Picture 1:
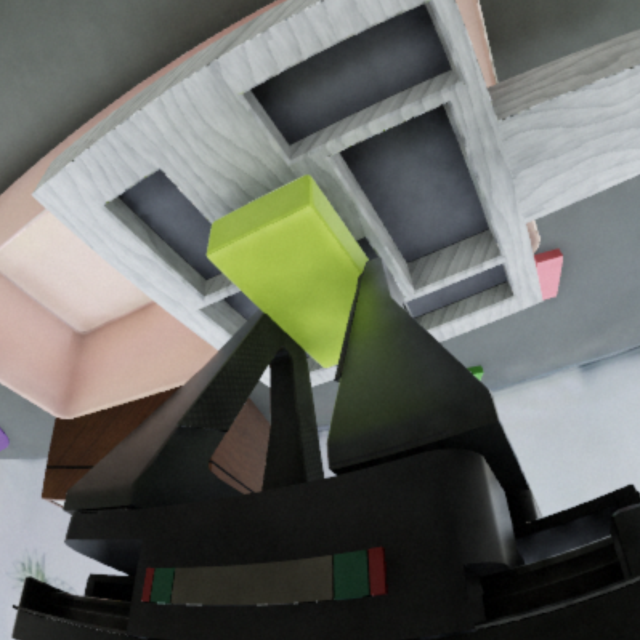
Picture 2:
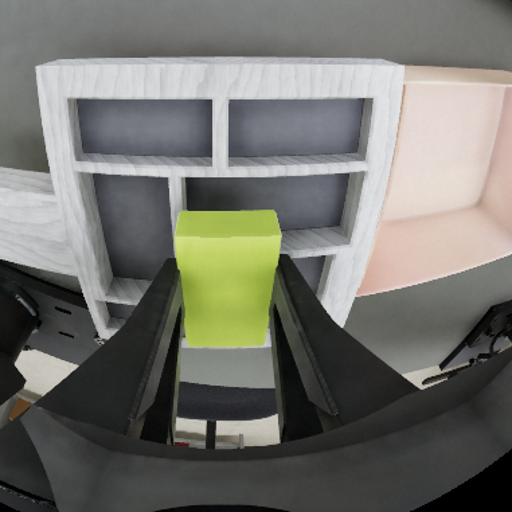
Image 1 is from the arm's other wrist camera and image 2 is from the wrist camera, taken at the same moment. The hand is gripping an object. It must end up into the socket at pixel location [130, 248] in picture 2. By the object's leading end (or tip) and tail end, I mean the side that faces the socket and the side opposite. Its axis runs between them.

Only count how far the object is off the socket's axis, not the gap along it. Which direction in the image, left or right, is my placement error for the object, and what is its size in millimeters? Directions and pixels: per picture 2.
Right, 34.6 mm

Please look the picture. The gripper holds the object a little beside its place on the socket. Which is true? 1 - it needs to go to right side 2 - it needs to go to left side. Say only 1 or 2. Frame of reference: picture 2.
2

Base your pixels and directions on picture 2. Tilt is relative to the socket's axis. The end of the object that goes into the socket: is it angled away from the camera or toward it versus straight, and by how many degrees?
Toward the camera, 2°

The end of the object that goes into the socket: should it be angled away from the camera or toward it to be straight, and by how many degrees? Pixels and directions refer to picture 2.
Away from the camera, 2°
